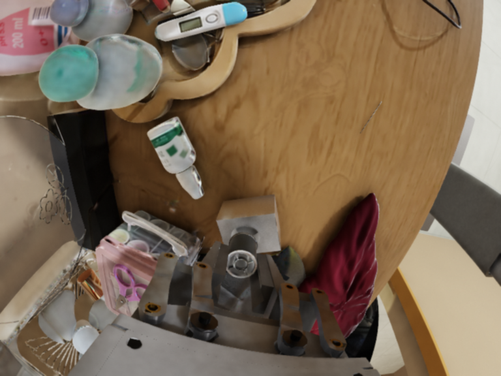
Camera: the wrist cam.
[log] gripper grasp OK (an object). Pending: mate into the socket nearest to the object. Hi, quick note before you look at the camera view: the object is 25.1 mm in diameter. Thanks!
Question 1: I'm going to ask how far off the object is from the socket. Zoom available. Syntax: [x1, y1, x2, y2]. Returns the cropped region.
[200, 190, 300, 290]
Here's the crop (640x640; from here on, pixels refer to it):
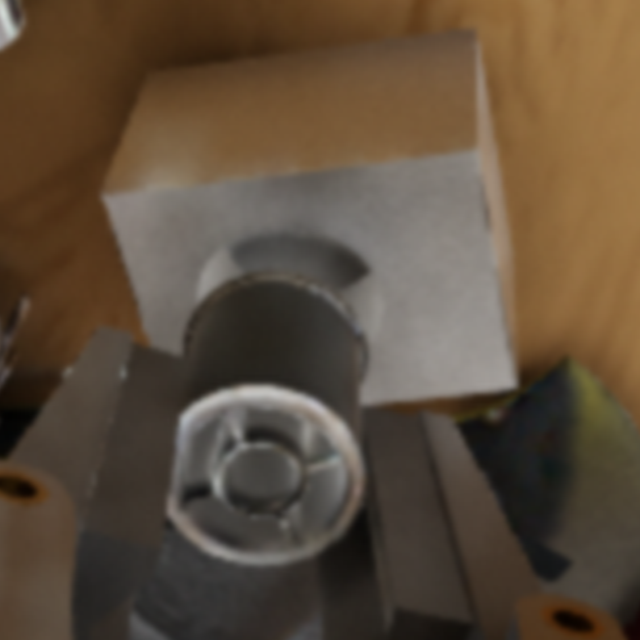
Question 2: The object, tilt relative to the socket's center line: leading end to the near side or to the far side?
far side
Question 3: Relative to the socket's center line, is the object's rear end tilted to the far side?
no
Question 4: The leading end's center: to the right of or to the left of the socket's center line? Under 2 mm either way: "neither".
neither
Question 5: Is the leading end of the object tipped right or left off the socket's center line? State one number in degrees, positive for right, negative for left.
-1
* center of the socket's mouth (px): [290, 304]
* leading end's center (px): [275, 354]
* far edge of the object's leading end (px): [262, 433]
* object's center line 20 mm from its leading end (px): [266, 425]
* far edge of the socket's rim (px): [277, 374]
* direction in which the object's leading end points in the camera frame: [0.02, -0.22, 0.98]
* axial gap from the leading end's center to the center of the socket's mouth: 10.8 mm
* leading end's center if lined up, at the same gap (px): [281, 351]
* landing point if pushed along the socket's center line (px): [283, 306]
